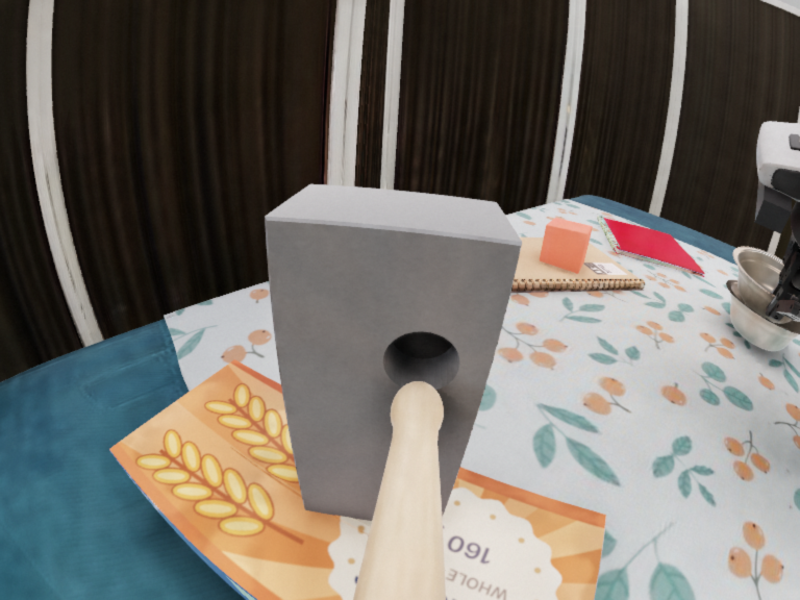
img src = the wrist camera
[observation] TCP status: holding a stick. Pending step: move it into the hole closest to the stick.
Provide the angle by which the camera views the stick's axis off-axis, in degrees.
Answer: 49°
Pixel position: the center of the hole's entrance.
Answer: (421, 363)
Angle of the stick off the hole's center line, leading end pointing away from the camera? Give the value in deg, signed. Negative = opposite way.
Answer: -8
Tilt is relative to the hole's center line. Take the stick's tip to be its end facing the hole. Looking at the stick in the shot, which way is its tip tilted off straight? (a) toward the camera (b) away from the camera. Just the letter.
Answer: a
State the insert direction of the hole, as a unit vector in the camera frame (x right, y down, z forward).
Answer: [0.08, -0.48, 0.87]
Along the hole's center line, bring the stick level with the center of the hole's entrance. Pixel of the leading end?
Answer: (419, 383)
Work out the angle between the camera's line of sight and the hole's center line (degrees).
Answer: 38°
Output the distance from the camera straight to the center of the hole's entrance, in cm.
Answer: 8.1 cm
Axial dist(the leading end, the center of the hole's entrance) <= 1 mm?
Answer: yes
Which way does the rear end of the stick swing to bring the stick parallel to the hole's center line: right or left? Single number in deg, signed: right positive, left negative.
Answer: +1
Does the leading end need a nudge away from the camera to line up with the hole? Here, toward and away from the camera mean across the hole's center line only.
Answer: no
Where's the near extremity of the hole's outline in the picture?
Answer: (423, 331)
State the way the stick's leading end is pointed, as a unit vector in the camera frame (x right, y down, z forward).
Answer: [0.09, -0.59, 0.80]
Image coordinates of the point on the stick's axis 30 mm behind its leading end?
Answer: (408, 513)
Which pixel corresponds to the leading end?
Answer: (419, 386)
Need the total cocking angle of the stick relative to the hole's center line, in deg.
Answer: 8°
